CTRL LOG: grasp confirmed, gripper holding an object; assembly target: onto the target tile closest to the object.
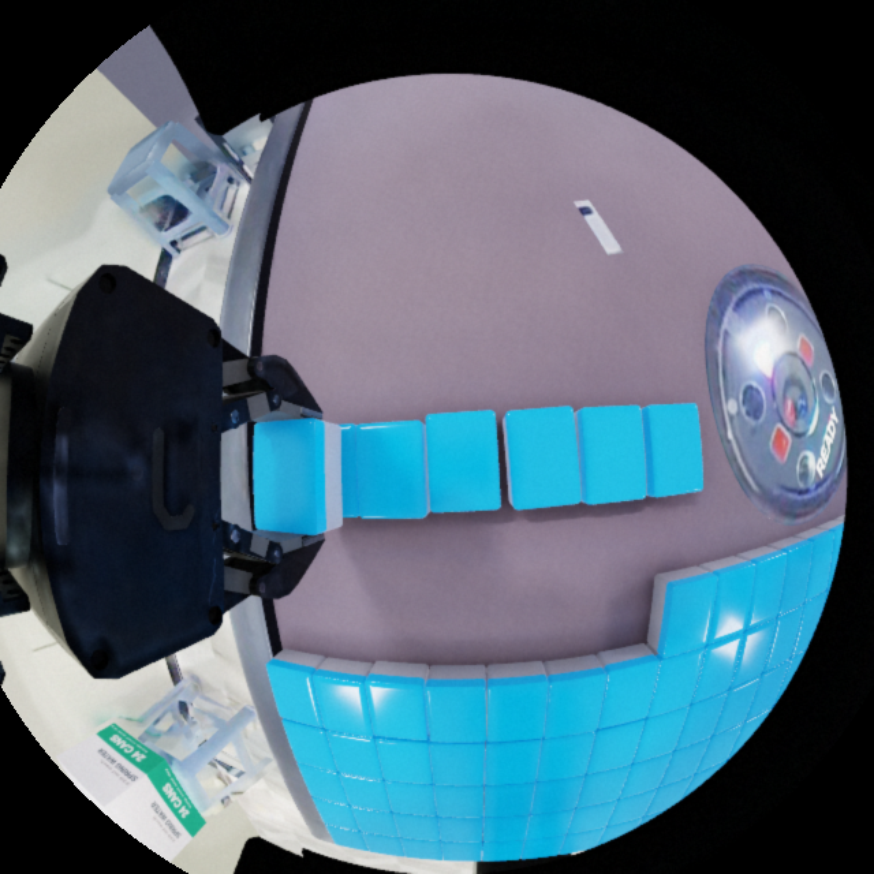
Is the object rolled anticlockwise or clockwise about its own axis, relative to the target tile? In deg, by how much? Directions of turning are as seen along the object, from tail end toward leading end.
Clockwise, 1 degree
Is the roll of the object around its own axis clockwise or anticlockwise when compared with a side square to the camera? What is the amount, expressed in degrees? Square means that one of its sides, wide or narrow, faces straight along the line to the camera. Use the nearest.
Clockwise, 1 degree
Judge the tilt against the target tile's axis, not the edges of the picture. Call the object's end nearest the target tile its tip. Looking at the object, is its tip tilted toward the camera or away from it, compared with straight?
toward
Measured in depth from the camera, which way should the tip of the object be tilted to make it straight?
Away from the camera
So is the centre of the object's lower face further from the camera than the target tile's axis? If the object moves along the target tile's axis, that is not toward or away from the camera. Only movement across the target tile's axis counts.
Yes
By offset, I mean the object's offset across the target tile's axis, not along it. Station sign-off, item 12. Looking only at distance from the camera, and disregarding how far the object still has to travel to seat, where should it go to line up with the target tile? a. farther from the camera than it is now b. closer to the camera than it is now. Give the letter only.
b
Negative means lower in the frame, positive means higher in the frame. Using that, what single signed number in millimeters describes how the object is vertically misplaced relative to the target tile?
-2.0 mm
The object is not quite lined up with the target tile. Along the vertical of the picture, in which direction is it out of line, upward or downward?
Downward
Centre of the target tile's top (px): (325, 471)
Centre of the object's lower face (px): (311, 475)
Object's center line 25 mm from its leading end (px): (283, 476)
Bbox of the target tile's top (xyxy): [296, 423, 357, 518]
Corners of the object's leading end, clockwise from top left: (284, 428), (342, 424), (344, 527), (285, 522)
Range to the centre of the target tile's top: 19.4 cm
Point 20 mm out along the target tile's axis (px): (308, 472)
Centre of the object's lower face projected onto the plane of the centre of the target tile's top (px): (322, 475)
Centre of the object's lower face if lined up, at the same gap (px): (314, 471)
